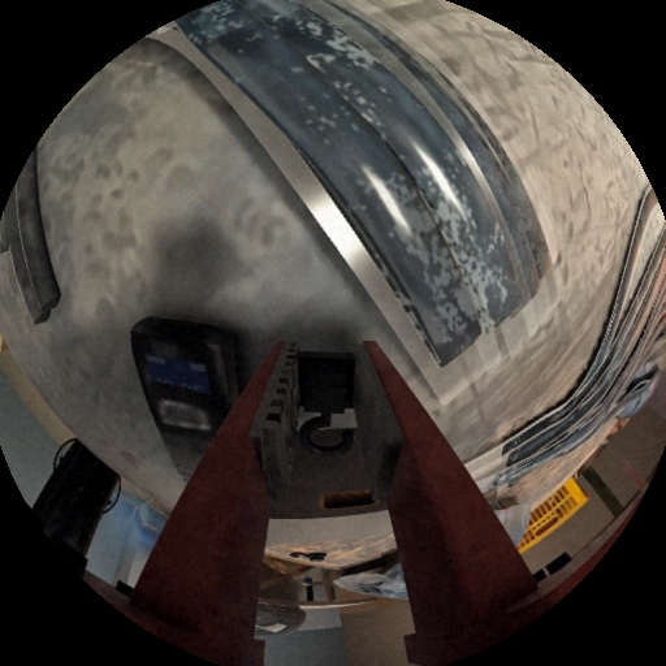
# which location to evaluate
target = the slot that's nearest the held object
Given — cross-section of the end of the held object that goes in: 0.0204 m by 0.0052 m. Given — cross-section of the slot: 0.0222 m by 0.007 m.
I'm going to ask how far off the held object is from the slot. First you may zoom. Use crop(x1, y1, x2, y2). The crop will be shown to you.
crop(230, 320, 460, 550)
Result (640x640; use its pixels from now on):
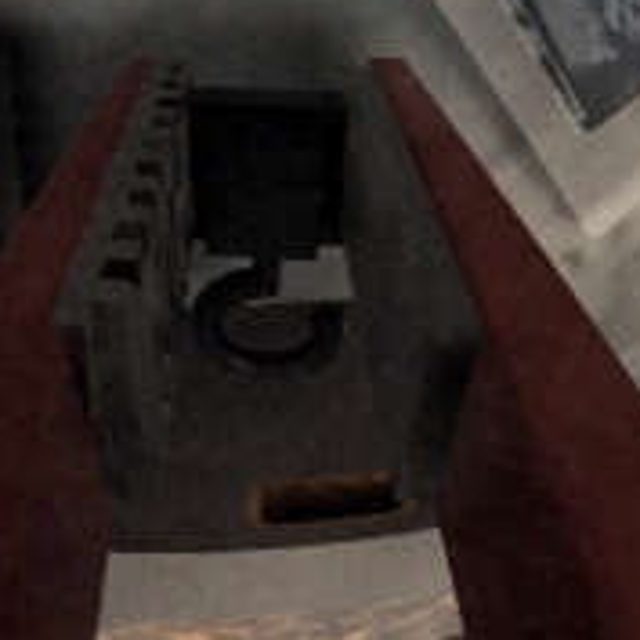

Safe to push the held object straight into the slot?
No. Roll the held object 9° counterclockwise, as seen from its rear end. Move the held object 9.9 mm right and 11.1 mm toward the camera. Then guide it straight in.

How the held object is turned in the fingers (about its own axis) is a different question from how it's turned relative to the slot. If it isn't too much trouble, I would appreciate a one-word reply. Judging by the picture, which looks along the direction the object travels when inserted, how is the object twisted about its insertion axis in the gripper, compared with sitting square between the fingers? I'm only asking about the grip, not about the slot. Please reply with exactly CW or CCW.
CW

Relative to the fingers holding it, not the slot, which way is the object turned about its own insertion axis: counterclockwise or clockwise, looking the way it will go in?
Clockwise

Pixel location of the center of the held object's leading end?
(267, 375)

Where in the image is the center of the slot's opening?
(330, 500)

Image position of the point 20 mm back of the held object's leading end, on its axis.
(266, 271)

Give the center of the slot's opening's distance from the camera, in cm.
10.5 cm

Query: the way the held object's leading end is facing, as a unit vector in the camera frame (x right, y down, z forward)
[-0.01, 0.93, 0.37]

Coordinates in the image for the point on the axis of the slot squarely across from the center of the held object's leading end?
(338, 444)

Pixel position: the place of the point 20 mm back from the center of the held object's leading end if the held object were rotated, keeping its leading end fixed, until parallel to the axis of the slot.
(267, 274)
